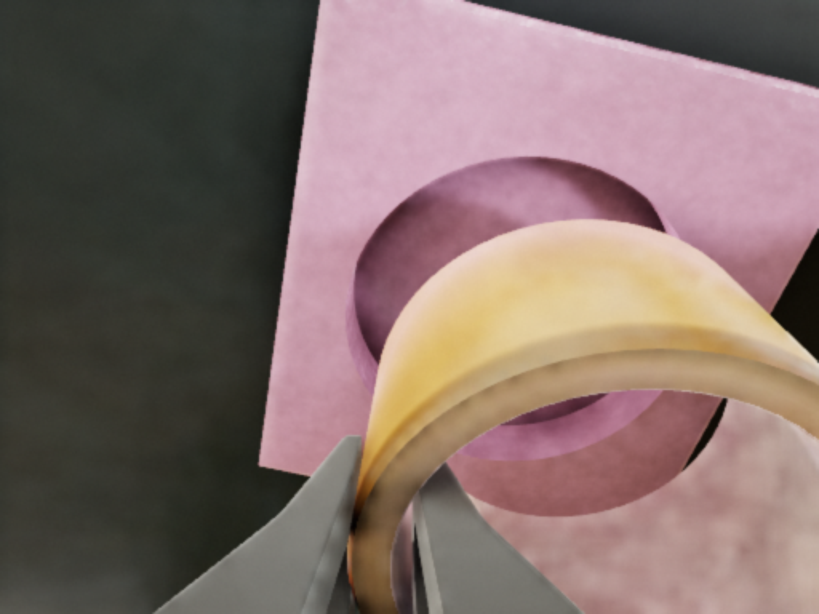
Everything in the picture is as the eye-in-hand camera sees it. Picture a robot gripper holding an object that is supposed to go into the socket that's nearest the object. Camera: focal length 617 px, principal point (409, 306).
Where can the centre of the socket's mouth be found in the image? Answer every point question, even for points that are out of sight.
(516, 328)
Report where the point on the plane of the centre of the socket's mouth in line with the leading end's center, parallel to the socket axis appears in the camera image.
(551, 349)
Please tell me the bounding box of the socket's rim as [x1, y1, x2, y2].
[345, 156, 695, 460]
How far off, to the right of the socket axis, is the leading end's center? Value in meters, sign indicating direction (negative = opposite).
0.007
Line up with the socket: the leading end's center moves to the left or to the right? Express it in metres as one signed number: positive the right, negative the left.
-0.007
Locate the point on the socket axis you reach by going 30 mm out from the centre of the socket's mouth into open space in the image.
(530, 400)
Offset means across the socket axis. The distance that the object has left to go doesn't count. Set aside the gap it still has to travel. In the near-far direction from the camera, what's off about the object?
It's too far from the camera.
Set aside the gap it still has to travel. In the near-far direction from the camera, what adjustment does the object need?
Move it nearer the camera.
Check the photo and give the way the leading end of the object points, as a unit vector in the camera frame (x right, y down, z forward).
[0.05, -0.45, 0.89]
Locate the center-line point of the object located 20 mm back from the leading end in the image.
(583, 459)
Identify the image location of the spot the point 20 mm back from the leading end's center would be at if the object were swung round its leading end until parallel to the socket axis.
(582, 460)
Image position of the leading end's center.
(565, 399)
